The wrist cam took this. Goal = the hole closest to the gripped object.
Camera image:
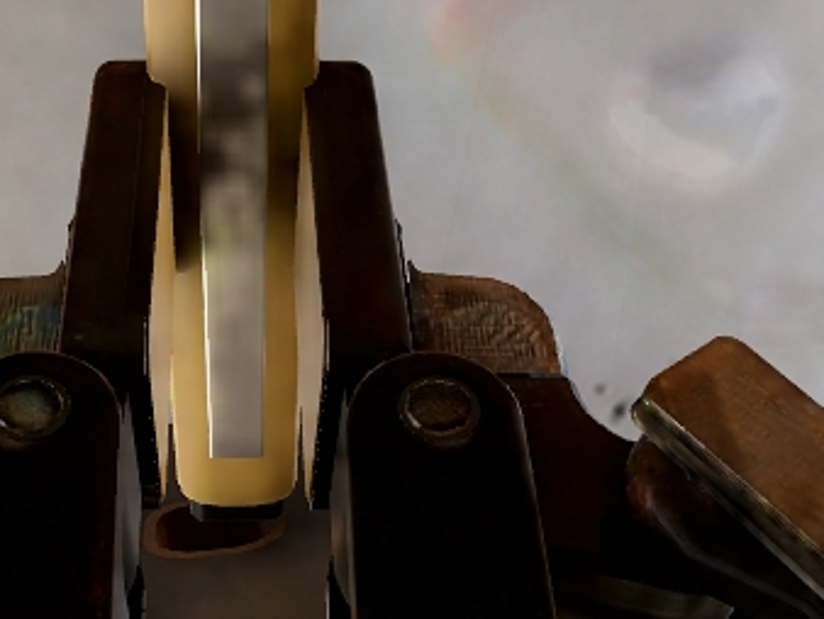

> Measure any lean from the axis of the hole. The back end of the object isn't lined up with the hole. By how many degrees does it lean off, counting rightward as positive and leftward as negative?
+7°
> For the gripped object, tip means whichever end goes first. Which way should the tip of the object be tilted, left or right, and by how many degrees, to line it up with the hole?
Right, 7 degrees
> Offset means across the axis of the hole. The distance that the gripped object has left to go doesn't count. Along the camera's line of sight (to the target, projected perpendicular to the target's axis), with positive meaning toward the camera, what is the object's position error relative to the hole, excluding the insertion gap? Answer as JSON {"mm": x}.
{"mm": 1}
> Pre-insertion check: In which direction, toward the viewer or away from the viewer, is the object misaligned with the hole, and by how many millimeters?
Toward the viewer, 1 mm
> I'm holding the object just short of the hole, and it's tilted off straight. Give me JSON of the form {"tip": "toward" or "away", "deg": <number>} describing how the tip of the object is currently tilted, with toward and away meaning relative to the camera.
{"tip": "away", "deg": 14}
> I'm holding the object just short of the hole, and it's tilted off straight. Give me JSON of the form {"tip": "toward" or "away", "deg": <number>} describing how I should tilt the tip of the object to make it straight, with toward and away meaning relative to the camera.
{"tip": "toward", "deg": 14}
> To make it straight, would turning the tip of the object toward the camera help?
Yes
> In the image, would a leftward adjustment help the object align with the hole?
Yes
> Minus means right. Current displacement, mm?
-4 mm
